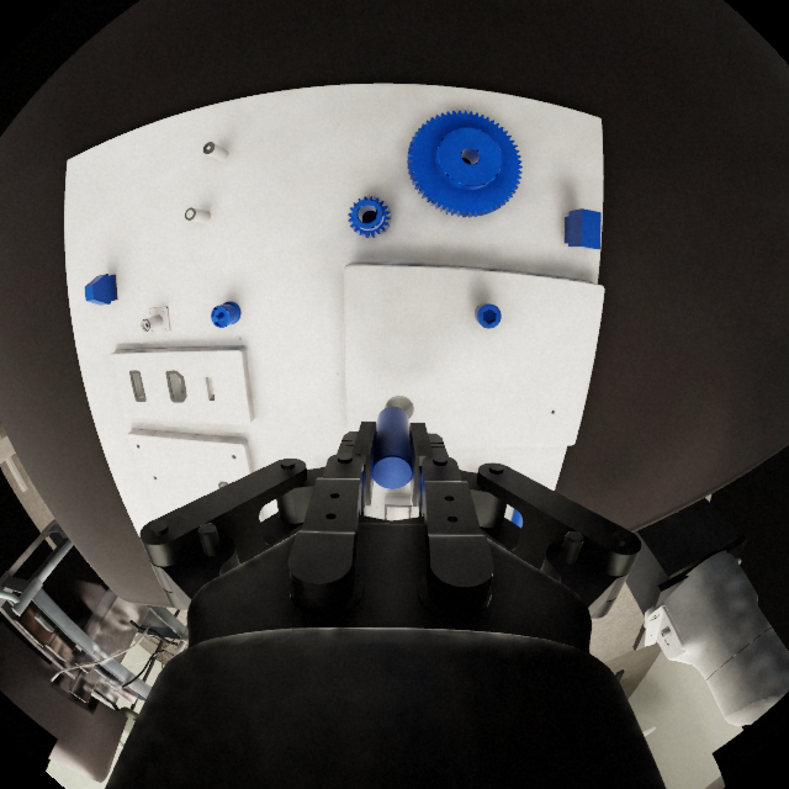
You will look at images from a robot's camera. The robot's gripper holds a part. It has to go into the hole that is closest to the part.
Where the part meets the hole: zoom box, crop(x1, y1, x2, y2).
crop(310, 360, 450, 500)
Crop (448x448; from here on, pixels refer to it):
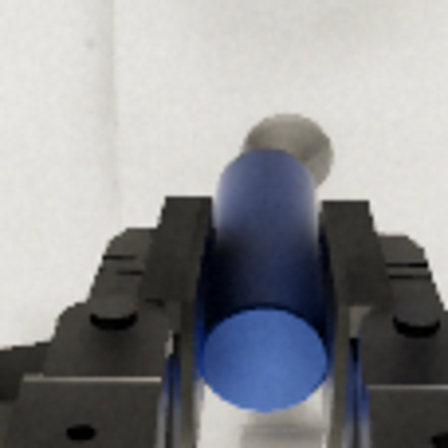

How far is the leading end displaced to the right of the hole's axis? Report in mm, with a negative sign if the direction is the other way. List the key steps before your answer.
Leading end at (266, 192), hole at (287, 156)
Gap along the axis ≈ 24.2 mm
Pushed straight in, it lands at (268, 133)
Its miss has a component of 19.2 px to the left
Scale that way ≈ 5.51 px/mm
Offset = 19.2 / 5.51 = 3.5 mm
Answer: -3.5

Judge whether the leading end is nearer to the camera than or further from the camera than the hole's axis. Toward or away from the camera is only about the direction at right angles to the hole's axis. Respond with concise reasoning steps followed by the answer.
Leading end at (266, 192), hole at (287, 156)
Gap along the axis ≈ 24.2 mm
Pushed straight in, it lands at (268, 133)
Its miss has a component of 23.1 px nearer to the camera
Scale that way ≈ 5.04 px/mm
Offset = 23.1 / 5.04 = 4.6 mm
Answer: nearer
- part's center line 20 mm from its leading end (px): (265, 251)
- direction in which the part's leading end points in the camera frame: [0.00, -0.36, 0.93]
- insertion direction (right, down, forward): [0.01, -0.37, 0.93]
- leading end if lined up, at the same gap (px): (287, 218)
